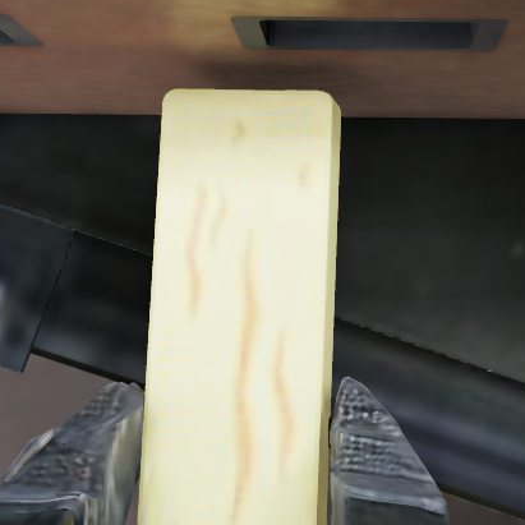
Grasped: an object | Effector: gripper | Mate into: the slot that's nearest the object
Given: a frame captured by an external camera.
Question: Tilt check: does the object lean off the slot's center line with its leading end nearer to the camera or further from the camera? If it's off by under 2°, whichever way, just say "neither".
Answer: neither
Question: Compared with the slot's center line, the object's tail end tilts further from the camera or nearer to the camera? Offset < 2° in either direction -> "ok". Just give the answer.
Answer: ok
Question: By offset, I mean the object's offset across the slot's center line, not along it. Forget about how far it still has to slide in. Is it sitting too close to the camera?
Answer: No
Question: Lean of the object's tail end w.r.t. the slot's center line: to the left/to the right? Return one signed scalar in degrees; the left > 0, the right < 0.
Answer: 1
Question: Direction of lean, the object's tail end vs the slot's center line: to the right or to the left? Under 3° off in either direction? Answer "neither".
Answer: neither
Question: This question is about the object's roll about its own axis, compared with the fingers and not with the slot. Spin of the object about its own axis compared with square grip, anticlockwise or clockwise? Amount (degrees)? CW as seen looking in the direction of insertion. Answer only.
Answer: anticlockwise, 8°
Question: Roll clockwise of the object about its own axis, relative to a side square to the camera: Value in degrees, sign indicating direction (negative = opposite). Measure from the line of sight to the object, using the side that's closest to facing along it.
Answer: -13
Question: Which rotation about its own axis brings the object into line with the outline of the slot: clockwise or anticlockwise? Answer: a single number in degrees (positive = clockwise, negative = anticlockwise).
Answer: 6
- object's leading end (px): x=254, y=94
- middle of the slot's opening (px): x=369, y=35
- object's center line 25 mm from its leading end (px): x=246, y=263
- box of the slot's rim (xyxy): [257, 19, 481, 49]
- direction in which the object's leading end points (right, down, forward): [0.03, -0.99, 0.13]
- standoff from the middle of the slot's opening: 5.8 mm
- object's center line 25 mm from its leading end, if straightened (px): x=249, y=263
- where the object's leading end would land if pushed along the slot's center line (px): x=255, y=56
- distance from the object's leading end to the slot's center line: 21.2 mm
